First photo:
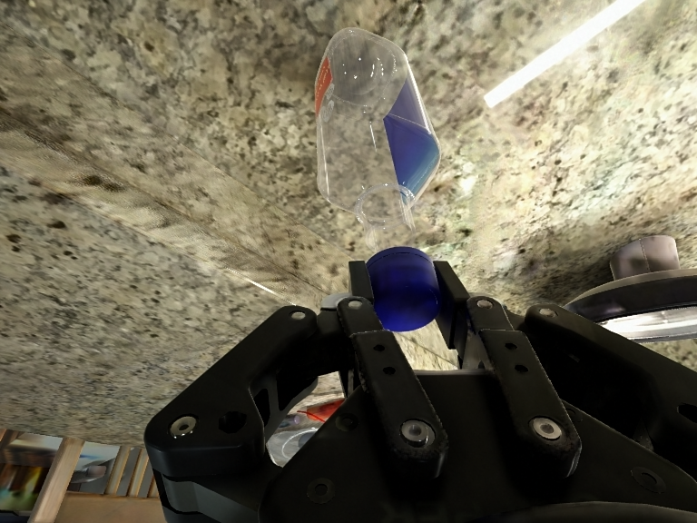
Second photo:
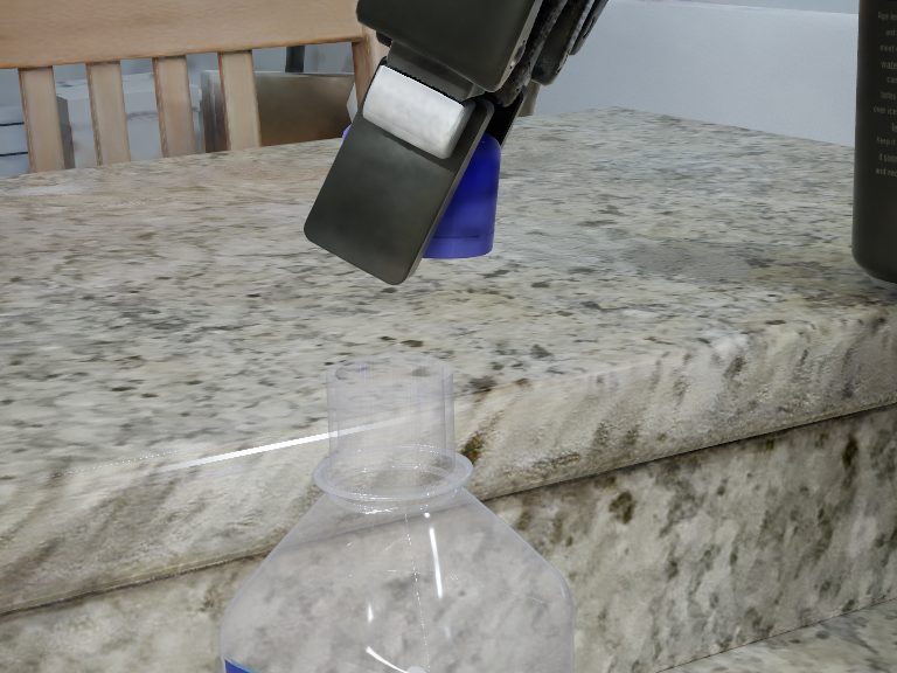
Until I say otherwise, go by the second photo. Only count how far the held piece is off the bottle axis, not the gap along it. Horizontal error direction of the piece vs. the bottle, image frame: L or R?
R

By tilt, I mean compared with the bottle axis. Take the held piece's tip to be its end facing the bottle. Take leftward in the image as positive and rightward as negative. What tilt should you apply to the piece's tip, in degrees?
-7°

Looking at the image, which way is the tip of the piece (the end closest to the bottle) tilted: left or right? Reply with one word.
left

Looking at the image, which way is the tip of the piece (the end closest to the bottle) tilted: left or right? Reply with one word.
left
